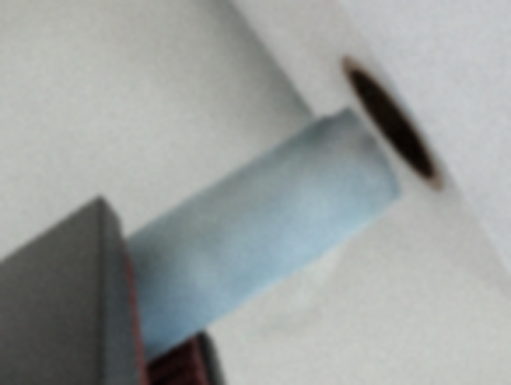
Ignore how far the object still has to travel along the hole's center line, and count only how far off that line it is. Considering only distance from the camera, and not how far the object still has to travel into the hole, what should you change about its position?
Move it closer to the camera
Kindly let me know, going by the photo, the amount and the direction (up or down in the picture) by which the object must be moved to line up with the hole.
Up, 1.6 mm
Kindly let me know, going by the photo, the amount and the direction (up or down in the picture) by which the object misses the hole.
Down, 1.6 mm
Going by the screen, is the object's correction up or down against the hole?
The correction is up on the screen.
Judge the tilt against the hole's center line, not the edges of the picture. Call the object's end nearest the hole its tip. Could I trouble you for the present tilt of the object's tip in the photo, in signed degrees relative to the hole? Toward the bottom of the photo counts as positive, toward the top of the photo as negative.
+5°
